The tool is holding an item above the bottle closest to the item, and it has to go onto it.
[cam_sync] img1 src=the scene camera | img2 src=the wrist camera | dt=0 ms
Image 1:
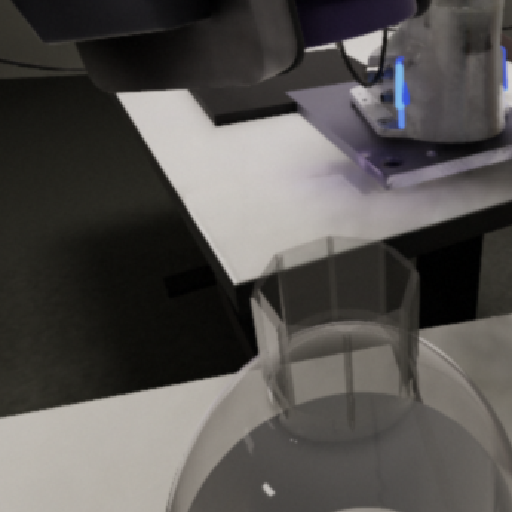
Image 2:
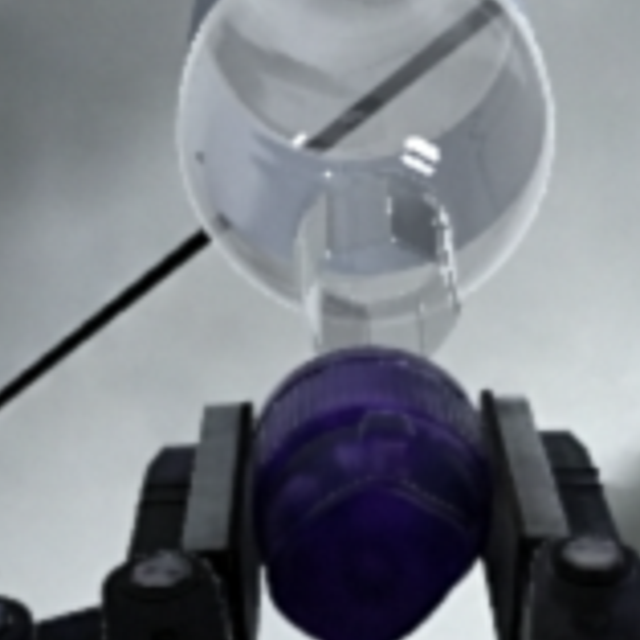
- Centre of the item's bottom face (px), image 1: (288, 34)
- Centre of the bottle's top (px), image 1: (336, 280)
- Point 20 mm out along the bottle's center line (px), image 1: (330, 168)
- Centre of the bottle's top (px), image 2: (377, 308)
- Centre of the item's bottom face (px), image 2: (368, 454)
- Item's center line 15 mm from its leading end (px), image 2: (371, 512)
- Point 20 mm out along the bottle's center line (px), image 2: (383, 384)
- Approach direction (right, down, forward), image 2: [-0.05, -0.64, 0.77]
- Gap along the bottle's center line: 39 mm
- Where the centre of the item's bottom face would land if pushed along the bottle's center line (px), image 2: (358, 292)
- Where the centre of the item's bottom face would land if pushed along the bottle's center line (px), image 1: (309, 286)
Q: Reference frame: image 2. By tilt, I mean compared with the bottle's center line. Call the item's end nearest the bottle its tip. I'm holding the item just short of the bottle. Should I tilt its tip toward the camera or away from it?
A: Toward the camera.
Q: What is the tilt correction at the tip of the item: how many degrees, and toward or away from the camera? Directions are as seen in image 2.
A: 11.2° toward the camera
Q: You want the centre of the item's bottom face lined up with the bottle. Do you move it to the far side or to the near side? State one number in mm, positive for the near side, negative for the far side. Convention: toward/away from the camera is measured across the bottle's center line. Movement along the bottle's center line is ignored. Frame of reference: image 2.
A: -3
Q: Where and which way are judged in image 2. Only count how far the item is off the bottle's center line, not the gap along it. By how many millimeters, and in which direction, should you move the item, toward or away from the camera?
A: 3 mm away from the camera
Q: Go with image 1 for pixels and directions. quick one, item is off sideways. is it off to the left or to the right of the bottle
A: to the left
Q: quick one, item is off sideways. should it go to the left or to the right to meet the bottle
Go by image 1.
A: to the right
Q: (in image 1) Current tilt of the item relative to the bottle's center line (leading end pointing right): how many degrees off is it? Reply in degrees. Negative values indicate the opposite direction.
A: 9.5
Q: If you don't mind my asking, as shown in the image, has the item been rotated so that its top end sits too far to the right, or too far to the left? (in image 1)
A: Its top end sits 9.5° too far to the left.
